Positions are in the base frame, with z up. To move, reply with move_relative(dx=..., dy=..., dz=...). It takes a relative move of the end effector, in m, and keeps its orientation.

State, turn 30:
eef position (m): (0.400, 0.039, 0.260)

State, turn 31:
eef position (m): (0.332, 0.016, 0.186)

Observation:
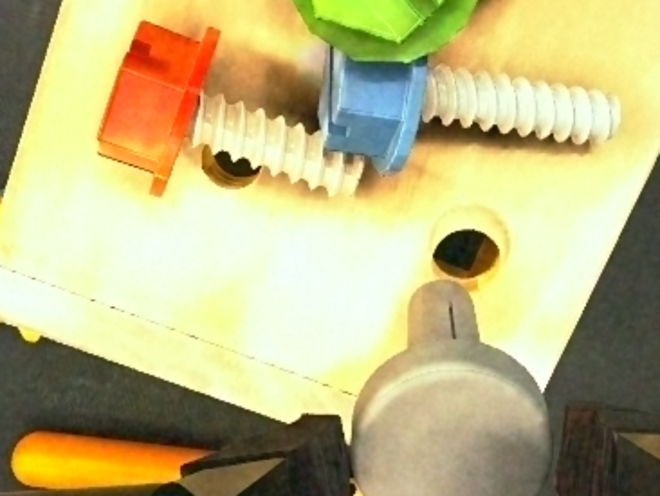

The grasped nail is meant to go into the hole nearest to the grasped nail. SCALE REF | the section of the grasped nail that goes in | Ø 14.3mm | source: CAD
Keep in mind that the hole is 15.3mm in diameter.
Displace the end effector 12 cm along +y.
move_relative(dx=0.000, dy=0.120, dz=0.000)
